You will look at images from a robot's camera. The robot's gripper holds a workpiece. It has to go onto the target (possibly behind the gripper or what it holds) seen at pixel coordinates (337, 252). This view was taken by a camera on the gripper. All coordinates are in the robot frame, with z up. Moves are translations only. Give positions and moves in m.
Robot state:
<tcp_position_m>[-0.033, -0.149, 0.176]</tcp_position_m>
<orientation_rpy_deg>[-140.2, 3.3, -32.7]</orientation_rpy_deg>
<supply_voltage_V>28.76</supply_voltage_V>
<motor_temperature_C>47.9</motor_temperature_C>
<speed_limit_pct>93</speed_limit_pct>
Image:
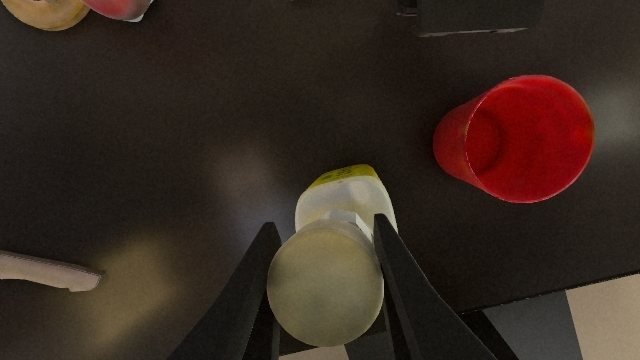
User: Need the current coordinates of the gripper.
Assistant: [-0.033, -0.149, 0.176]
